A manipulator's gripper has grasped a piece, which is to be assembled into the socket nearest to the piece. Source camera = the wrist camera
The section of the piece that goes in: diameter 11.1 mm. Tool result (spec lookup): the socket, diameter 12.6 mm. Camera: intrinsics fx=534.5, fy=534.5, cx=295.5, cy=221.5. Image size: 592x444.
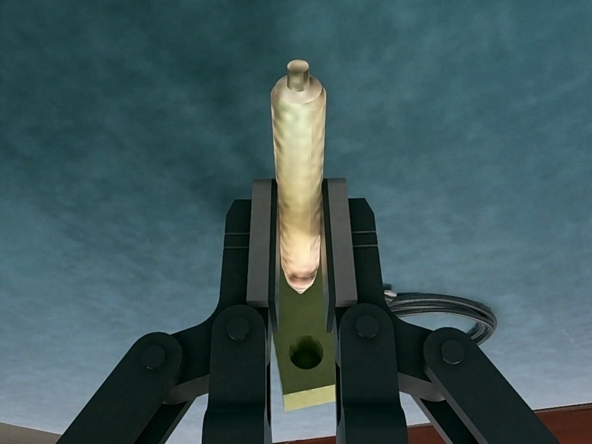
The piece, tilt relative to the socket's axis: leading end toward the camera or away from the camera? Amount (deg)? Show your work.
If it were straight, the piece would be seen about 25° from end-on
It's seen about 30° from end-on
Its tail end leans 30 - 25 = 5° away from the camera, so its leading end points toward the camera
=> toward, 5 deg
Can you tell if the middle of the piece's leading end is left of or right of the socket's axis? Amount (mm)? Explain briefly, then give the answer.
Leading end at (300, 291), socket at (306, 352)
Gap along the axis ≈ 13.7 mm
Pushed straight in, it lands at (300, 306)
Its miss has a component of 6.6 px left
Scale that way ≈ 2.69 px/mm
Offset = 6.6 / 2.69 = 2.5 mm
=> left, 2.5 mm
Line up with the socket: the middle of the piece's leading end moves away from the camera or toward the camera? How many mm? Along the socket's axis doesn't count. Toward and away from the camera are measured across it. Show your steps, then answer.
Leading end at (300, 291), socket at (306, 352)
Gap along the axis ≈ 13.7 mm
Pushed straight in, it lands at (300, 306)
Its miss has a component of 45.1 px away from the camera
Scale that way ≈ 2.56 px/mm
Offset = 45.1 / 2.56 = 17.6 mm
=> toward, 17.6 mm
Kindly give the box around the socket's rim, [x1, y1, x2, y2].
[288, 335, 323, 369]
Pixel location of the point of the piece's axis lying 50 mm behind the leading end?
(299, 204)
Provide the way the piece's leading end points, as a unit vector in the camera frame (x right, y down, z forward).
[0.01, 0.60, 0.80]
